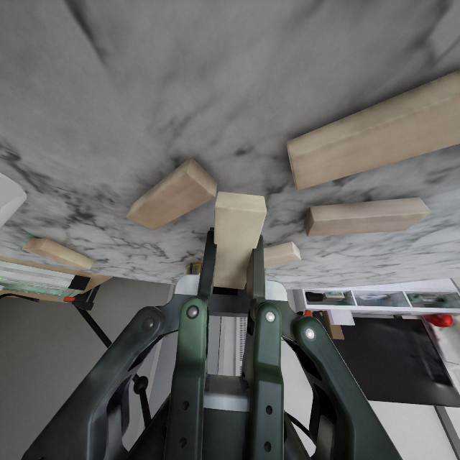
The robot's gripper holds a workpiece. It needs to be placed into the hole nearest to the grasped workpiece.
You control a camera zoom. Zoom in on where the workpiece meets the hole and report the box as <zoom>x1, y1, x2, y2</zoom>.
<zoom>140, 190, 270, 320</zoom>
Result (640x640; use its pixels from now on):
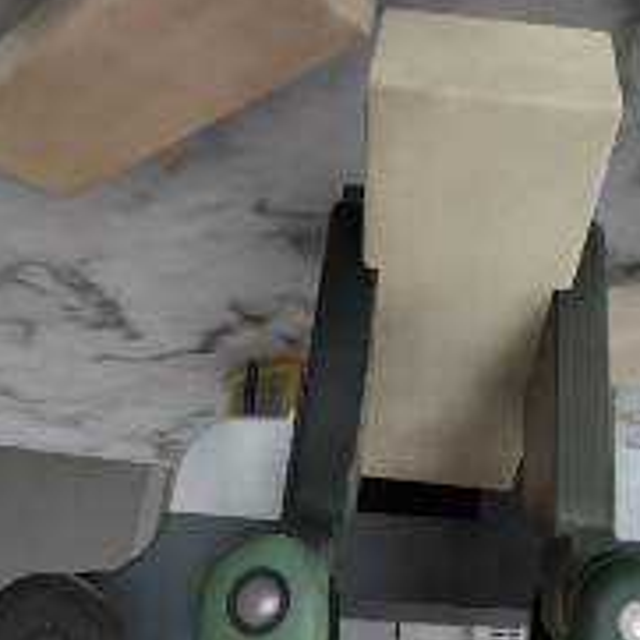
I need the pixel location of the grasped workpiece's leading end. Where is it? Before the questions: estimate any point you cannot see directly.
(437, 443)
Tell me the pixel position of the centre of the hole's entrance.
(422, 468)
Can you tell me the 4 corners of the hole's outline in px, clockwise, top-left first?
(352, 418), (497, 427), (496, 520), (343, 511)
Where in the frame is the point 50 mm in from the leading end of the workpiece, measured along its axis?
(469, 231)
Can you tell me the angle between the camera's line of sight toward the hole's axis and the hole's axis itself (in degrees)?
13°
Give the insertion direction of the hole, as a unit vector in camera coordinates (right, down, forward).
[-0.05, 0.53, 0.85]
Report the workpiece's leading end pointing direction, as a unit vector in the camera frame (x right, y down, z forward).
[-0.08, 0.74, 0.67]
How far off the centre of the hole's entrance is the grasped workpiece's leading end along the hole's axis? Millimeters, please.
Unclear when looking along the axis: about 3 to 18 mm. A side view would settle it.
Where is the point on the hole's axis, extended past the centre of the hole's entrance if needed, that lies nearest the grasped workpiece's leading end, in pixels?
(424, 458)
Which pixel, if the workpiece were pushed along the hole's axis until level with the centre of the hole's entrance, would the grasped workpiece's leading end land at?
(435, 453)
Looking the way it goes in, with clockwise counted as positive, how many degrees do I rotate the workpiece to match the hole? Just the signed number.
-2
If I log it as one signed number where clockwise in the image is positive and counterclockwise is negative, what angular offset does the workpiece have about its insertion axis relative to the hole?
2°
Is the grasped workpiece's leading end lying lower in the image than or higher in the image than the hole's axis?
higher
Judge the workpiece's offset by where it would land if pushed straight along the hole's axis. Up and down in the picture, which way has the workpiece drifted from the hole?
Up
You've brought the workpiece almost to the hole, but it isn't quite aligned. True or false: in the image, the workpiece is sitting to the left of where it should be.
False
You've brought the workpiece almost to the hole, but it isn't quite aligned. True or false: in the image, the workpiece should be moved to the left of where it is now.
True
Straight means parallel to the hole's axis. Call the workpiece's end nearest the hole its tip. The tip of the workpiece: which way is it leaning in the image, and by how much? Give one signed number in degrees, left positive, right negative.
2°
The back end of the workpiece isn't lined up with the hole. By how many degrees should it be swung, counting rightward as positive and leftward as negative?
-2°
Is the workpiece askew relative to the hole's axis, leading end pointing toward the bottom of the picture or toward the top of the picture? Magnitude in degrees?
down, 16°
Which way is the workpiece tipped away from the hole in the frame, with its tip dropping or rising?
dropping
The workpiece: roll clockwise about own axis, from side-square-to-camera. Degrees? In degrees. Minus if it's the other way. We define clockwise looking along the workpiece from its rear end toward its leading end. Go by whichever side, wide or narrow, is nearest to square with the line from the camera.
-4
